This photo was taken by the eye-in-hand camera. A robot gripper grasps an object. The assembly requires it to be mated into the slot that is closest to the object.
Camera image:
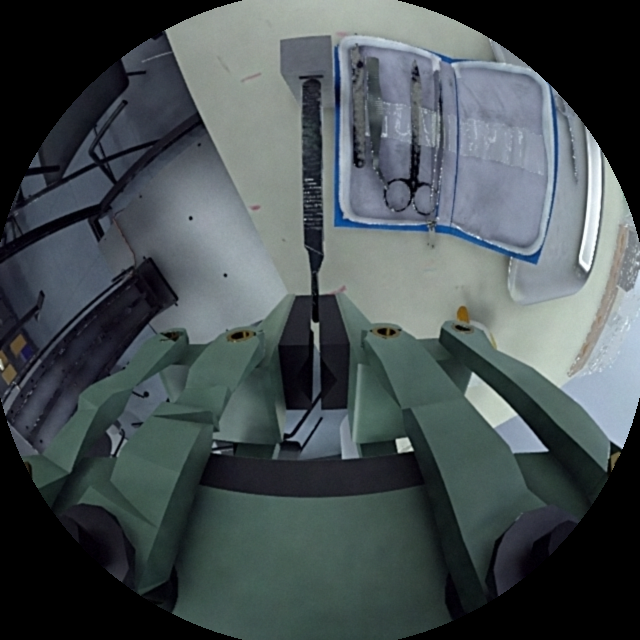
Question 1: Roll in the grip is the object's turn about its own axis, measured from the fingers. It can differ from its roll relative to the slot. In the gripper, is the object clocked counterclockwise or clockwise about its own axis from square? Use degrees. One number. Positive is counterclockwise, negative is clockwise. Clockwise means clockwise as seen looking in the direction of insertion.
+7
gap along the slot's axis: 0.7 mm
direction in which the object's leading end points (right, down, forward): [-0.02, -0.96, -0.28]
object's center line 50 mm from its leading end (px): (312, 156)

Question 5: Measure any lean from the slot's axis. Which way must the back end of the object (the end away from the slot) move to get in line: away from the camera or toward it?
Away from the camera
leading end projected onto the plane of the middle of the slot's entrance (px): (311, 78)
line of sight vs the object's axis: 46°
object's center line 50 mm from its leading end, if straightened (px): (314, 164)
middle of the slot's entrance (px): (311, 77)
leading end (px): (311, 79)

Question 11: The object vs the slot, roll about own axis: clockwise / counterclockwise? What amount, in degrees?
counterclockwise, 2°

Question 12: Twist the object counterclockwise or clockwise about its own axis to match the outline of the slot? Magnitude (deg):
clockwise, 2°

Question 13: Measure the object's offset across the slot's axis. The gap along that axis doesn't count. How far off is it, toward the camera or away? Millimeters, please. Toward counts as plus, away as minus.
-2.4 mm

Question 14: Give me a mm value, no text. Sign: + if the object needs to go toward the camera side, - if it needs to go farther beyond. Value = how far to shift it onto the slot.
2.4

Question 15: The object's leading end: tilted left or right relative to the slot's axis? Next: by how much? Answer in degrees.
right, 1°
